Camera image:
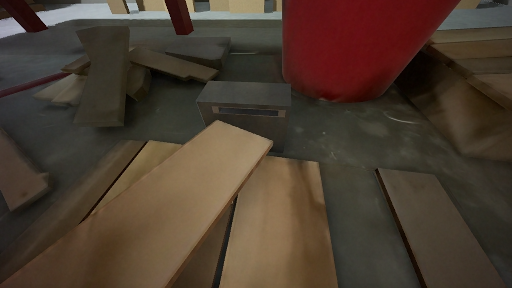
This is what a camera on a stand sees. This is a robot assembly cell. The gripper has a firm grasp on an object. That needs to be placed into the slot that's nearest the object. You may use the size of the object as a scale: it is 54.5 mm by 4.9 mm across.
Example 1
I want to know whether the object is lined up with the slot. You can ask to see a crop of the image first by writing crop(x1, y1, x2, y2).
crop(50, 48, 290, 288)
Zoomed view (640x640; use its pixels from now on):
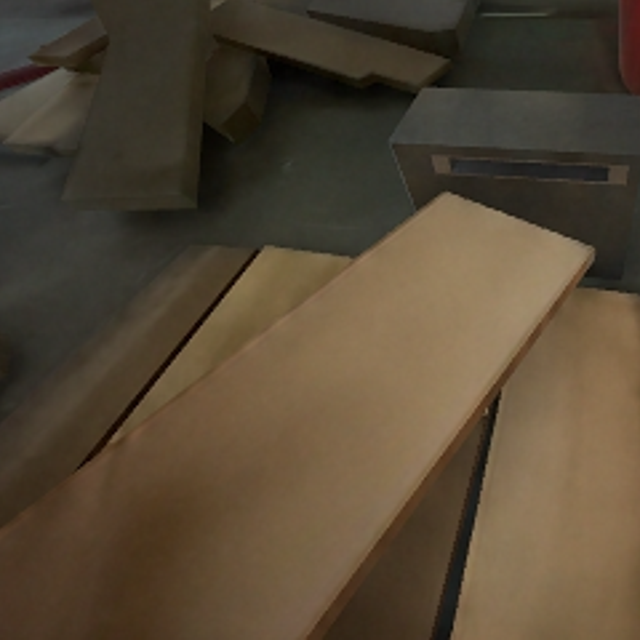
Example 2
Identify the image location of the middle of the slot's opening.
(528, 170)
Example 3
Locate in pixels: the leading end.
(515, 222)
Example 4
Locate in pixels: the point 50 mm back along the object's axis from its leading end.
(397, 339)
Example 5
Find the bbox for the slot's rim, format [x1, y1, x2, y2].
[448, 157, 609, 182]
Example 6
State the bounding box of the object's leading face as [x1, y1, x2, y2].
[445, 189, 595, 260]
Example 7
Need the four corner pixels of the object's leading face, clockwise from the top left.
(445, 189), (595, 247), (594, 260), (448, 201)
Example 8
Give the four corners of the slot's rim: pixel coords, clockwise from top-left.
(448, 157), (609, 166), (608, 182), (452, 173)
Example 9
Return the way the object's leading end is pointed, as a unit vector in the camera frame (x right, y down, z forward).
[0.50, -0.60, 0.63]
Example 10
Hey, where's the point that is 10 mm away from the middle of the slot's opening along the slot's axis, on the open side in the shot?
(523, 188)
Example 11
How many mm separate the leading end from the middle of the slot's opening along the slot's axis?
25.9 mm
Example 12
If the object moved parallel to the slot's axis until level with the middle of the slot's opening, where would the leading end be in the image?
(528, 170)
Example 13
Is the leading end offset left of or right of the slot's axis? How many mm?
Right, 0.3 mm
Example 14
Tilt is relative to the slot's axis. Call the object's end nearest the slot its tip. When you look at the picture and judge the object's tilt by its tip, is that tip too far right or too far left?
The tip is too far right.
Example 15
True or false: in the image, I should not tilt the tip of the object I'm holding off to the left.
False
